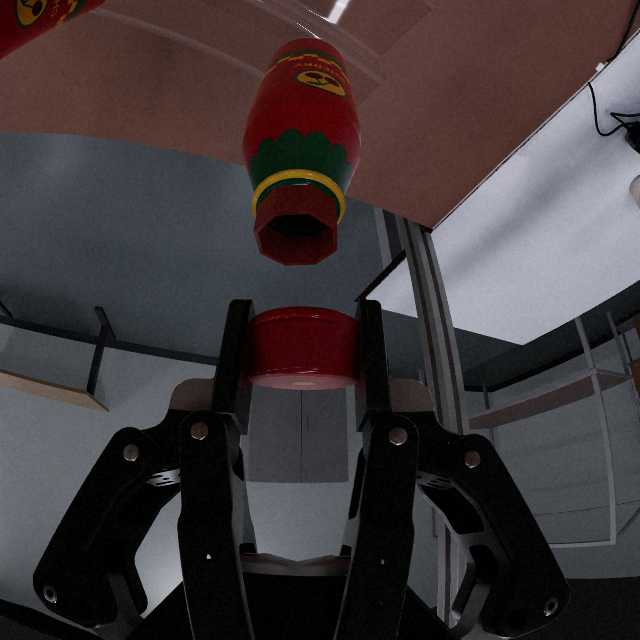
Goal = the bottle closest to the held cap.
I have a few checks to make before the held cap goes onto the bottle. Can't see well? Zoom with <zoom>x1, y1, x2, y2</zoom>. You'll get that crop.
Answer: <zoom>180, 150, 470, 440</zoom>
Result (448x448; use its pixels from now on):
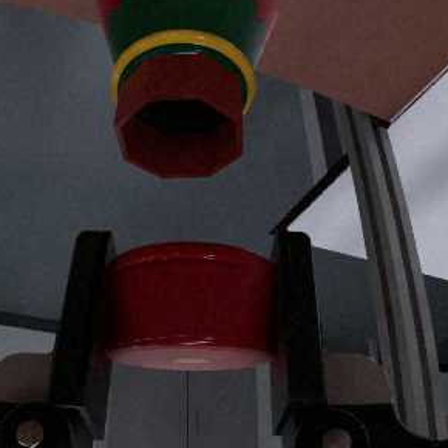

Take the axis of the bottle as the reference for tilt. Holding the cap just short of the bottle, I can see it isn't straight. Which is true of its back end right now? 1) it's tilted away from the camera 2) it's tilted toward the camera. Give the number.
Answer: 1

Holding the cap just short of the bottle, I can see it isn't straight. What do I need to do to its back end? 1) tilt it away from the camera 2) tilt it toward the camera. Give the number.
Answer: 2

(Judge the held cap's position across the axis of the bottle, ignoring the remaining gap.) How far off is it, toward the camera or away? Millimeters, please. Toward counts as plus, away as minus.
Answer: -8.3 mm

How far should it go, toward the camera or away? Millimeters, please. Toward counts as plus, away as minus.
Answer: +8.3 mm
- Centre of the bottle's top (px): (180, 140)
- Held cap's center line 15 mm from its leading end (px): (191, 342)
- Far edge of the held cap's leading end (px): (191, 294)
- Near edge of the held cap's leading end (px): (194, 238)
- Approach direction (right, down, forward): [-0.01, -0.89, 0.46]
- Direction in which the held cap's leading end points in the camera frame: [0.00, -0.94, 0.33]
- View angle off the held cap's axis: 72°
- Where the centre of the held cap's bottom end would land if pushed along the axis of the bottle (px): (194, 163)
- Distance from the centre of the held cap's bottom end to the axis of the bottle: 0.0090 m
